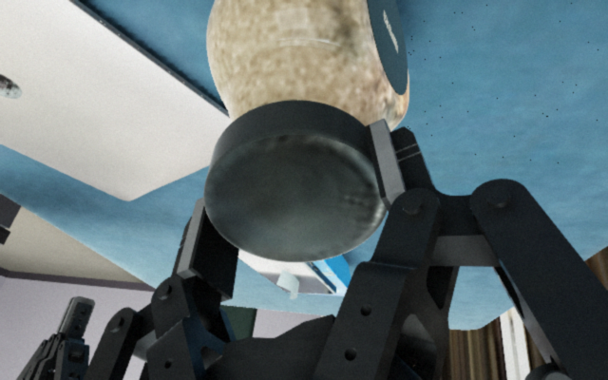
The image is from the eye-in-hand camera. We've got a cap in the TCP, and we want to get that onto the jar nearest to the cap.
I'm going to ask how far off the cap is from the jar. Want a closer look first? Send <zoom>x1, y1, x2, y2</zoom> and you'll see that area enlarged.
<zoom>210, 30, 470, 290</zoom>
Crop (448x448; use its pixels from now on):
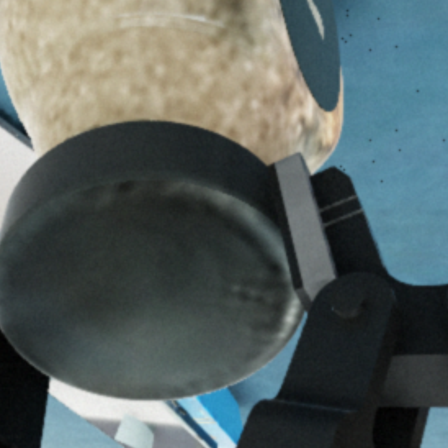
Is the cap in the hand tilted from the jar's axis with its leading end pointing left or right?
left
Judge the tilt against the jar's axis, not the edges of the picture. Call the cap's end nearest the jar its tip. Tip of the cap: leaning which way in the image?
Left
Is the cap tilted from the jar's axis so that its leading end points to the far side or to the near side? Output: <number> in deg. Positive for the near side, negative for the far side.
-18
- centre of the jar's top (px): [158, 198]
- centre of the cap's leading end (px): [149, 248]
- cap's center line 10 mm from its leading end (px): [149, 279]
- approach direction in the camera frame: [0.13, -0.87, 0.48]
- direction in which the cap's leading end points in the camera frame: [-0.01, -0.69, 0.72]
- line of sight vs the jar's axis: 55°
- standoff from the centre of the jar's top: 13.5 mm
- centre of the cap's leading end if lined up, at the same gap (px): [150, 247]
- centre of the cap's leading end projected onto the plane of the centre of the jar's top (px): [157, 199]
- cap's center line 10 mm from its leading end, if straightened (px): [143, 287]
